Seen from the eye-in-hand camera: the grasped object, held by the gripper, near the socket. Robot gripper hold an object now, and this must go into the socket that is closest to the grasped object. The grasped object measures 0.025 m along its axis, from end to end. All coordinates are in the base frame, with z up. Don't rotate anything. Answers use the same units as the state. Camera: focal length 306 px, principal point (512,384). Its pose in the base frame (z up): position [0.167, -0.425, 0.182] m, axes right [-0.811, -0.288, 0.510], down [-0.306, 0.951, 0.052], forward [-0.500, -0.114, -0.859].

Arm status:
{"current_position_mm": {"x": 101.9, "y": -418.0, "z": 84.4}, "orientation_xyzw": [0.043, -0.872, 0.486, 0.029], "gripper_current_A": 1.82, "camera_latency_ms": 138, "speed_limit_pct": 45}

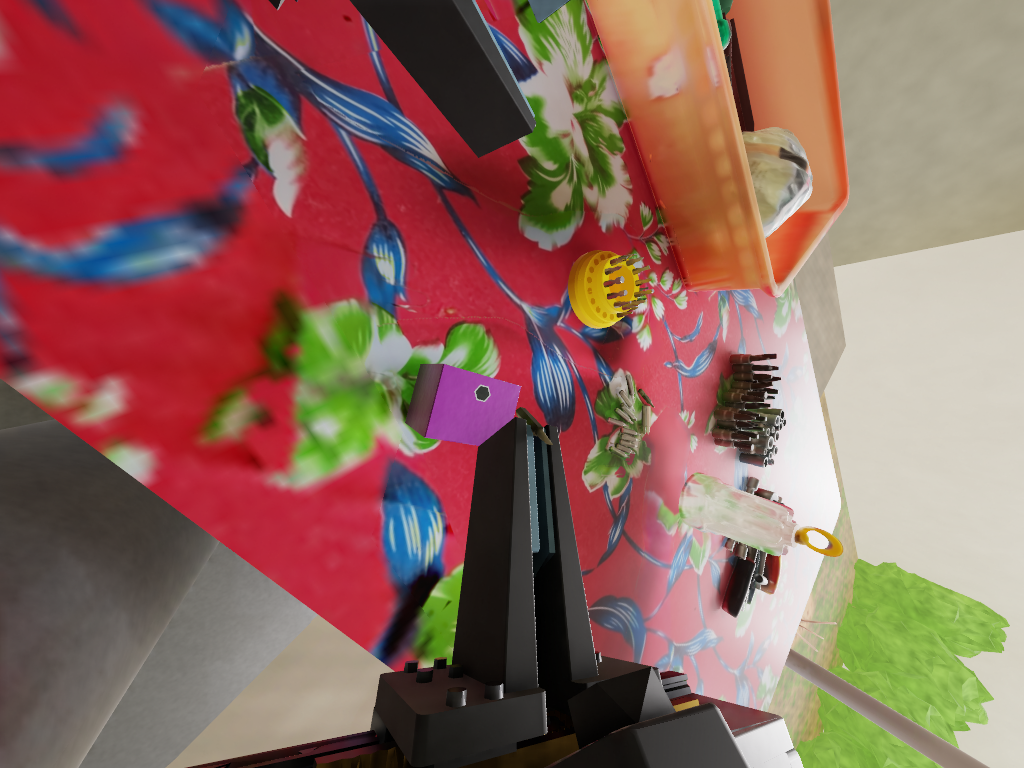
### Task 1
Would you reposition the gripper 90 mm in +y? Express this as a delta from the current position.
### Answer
{"x": 0.0, "y": 90.0, "z": 0.0}
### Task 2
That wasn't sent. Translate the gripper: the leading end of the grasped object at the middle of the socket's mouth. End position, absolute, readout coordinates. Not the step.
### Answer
{"x": 104.5, "y": -421.9, "z": 52.9}
